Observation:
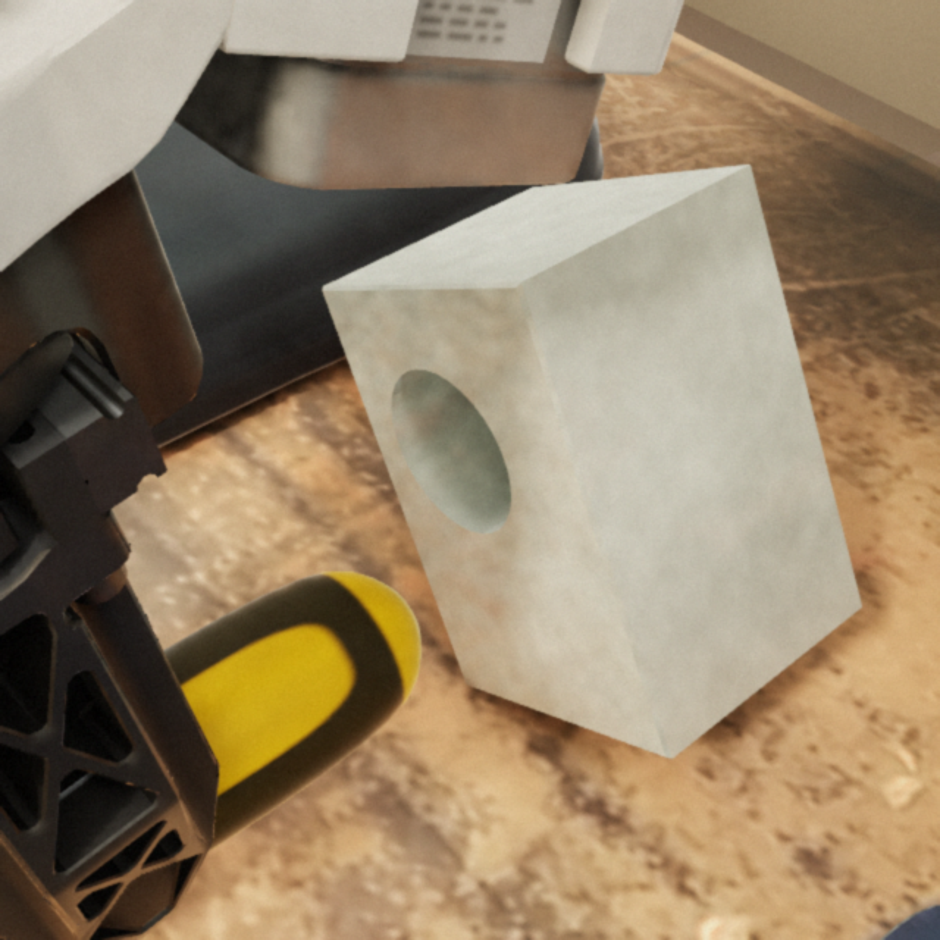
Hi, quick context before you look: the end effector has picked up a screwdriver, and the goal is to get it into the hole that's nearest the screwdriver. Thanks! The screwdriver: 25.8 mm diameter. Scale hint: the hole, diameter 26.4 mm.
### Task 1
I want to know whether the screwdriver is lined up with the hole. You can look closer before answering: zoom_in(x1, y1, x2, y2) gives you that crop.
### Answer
zoom_in(90, 230, 670, 810)
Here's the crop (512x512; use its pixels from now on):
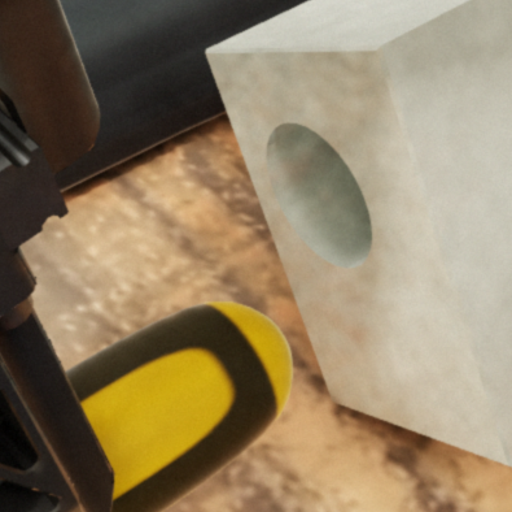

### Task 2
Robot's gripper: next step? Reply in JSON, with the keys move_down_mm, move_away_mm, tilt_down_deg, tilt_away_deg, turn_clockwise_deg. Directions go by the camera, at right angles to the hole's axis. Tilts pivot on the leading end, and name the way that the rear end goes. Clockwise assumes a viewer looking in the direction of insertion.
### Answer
{"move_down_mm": -16.3, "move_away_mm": -8.9, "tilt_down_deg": 0, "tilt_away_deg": -1, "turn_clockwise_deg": 0}

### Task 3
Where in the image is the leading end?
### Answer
[277, 337]

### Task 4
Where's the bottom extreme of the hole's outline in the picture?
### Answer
[359, 265]

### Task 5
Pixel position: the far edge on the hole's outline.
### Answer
[286, 218]

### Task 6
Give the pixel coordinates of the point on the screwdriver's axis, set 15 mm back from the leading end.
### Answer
[203, 384]

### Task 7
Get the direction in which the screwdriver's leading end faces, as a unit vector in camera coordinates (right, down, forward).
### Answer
[0.76, -0.44, 0.48]

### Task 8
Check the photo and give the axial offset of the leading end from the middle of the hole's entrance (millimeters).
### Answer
15.2

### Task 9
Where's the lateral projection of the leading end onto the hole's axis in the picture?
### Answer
[245, 238]

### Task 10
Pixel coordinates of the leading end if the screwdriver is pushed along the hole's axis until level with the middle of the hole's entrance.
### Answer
[346, 293]

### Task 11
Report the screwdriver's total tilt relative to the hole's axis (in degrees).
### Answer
1
